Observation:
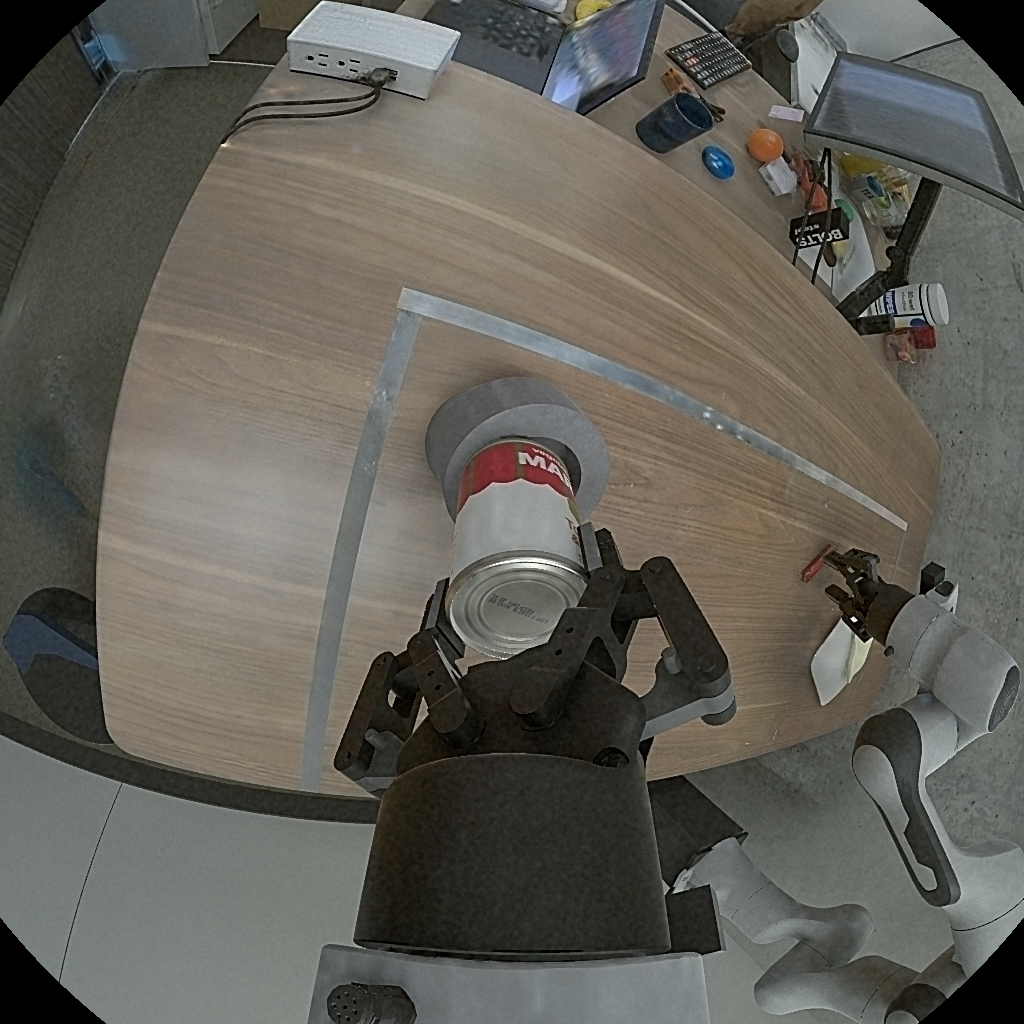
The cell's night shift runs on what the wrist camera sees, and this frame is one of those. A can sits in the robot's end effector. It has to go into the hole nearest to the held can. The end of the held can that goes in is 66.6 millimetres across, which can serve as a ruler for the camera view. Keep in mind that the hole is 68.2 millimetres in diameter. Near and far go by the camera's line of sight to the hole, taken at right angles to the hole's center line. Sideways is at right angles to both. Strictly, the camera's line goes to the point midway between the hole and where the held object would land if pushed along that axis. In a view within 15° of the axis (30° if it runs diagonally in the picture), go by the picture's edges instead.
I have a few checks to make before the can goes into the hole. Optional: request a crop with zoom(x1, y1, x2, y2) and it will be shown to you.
zoom(310, 360, 670, 720)
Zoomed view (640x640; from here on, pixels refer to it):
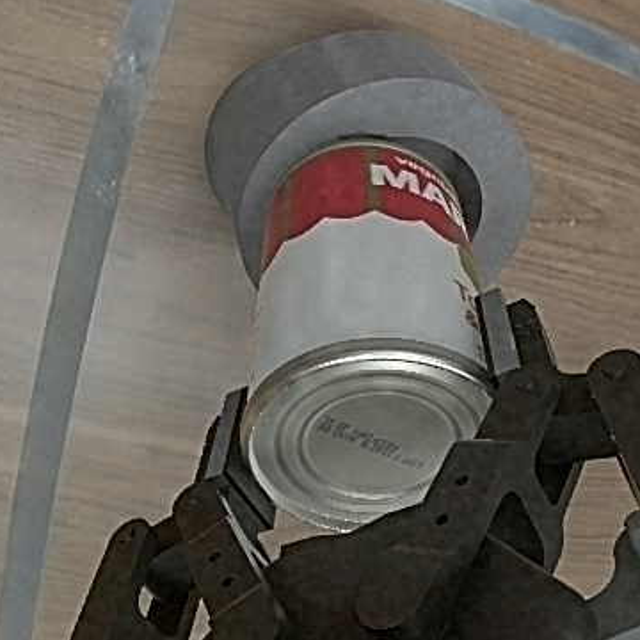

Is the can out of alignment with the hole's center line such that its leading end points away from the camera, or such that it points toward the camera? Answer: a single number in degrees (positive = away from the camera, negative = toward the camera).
6

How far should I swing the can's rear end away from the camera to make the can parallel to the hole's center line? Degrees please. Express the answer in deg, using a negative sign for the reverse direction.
6

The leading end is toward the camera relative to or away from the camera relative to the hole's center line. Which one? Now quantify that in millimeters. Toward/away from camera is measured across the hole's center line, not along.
9.4 mm toward

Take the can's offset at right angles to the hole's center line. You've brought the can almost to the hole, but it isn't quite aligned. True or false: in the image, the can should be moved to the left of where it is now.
False

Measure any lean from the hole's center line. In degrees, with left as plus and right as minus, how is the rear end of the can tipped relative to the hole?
+11°
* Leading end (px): (363, 225)
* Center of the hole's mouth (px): (392, 221)
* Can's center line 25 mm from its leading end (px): (366, 268)
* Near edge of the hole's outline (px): (357, 146)
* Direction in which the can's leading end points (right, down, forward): [-0.03, -0.58, 0.81]
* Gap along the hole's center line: 7.8 mm
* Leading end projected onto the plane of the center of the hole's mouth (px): (358, 213)
